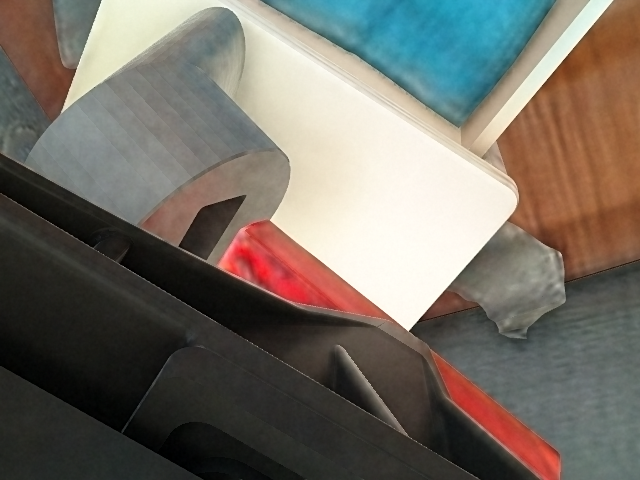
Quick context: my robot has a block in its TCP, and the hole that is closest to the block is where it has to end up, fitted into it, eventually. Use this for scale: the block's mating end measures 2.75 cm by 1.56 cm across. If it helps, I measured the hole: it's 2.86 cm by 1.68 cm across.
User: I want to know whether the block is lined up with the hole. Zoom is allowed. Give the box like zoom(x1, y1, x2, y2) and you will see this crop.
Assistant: zoom(140, 110, 340, 310)
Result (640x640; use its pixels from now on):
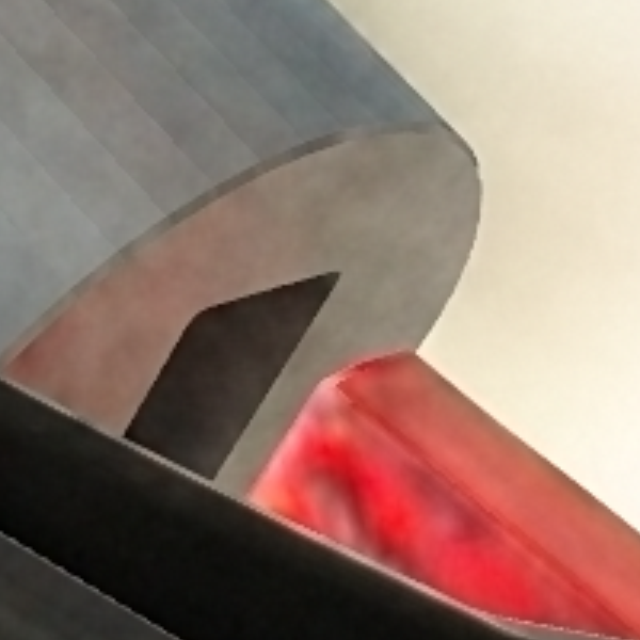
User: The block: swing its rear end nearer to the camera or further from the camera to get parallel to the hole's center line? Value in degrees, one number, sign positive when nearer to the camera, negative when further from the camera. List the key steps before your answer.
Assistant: Leading end at (272, 497)
10 mm back along its center line: (373, 581)
If it were straight, that would be at (357, 594)
The difference has a component of 2.2 px further from the camera
At about 3.48 px/mm, that's 2.2 / 3.48 = 0.6 mm
Its rear end leans asin(0.6 / 10) = 3° that way, so its leading end points nearer to the camera
Answer: 3
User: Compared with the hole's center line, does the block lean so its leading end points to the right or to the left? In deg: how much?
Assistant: Left, 8°
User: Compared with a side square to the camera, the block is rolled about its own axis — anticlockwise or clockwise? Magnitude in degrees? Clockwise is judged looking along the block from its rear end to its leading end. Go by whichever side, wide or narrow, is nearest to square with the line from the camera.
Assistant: Anticlockwise, 27°
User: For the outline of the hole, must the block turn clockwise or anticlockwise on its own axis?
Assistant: Anticlockwise
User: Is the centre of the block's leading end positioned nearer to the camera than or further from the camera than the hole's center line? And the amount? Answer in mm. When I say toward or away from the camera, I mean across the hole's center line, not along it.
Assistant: Nearer, 2.5 mm
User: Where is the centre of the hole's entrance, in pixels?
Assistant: (195, 418)
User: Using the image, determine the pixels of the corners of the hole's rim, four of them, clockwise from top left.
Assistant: (194, 310), (346, 266), (195, 508), (45, 567)
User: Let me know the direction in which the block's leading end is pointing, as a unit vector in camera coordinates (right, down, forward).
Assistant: [-0.77, -0.61, 0.17]
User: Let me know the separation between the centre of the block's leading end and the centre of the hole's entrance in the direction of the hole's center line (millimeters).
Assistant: 9.8 mm
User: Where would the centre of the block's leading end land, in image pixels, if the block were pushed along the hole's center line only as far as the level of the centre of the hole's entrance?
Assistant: (190, 406)
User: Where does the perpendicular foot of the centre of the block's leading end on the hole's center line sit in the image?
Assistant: (275, 508)
